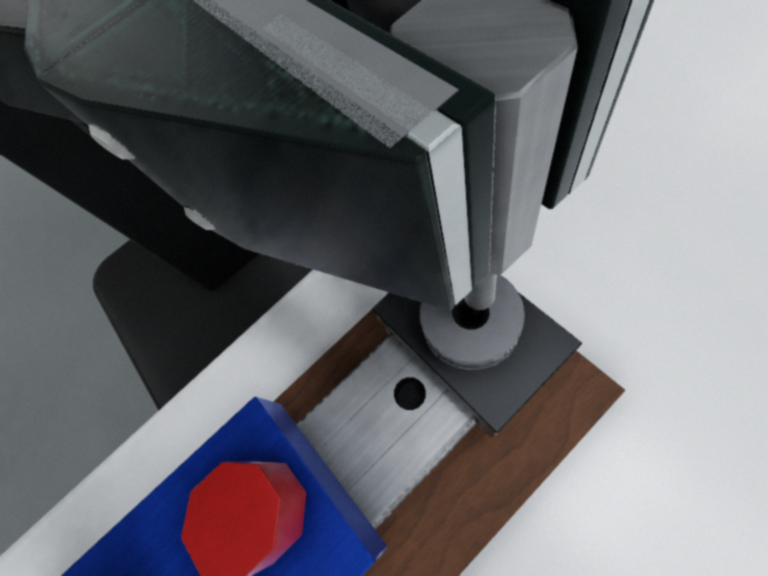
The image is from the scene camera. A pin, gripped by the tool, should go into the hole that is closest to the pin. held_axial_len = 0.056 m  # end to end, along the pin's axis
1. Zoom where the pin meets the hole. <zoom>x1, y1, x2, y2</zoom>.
<zoom>430, 250, 530, 350</zoom>
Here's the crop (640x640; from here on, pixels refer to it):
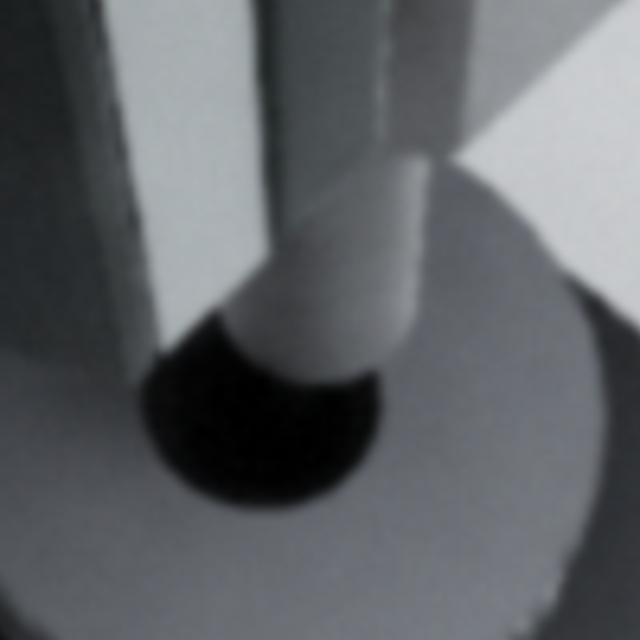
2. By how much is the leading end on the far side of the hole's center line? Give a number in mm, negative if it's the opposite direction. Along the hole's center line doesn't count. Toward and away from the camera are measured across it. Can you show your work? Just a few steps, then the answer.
Leading end at (316, 304), hole at (260, 397)
Gap along the axis ≈ 12.6 mm
Pushed straight in, it lands at (305, 432)
Its miss has a component of 31.1 px towards the camera
Scale that way ≈ 26.08 px/mm
Offset = 31.1 / 26.08 = 1.2 mm
=> -1.2
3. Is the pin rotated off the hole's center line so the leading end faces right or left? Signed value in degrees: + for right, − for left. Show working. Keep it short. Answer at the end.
Leading end at (316, 304)
10 mm back along its center line: (315, 174)
If it were straight, that would be at (328, 175)
The difference has a component of 13.2 px left
At about 36.52 px/mm, that's 13.2 / 36.52 = 0.4 mm
Its rear end leans asin(0.4 / 10) = 2° that way, so its leading end points right
=> +2
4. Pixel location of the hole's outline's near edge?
(254, 493)
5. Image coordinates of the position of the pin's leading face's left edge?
(220, 299)
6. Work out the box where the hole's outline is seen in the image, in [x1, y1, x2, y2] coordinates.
[159, 306, 361, 492]
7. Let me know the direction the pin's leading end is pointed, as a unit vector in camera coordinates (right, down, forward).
[0.22, 0.39, 0.90]
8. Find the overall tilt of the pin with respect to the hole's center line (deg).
2
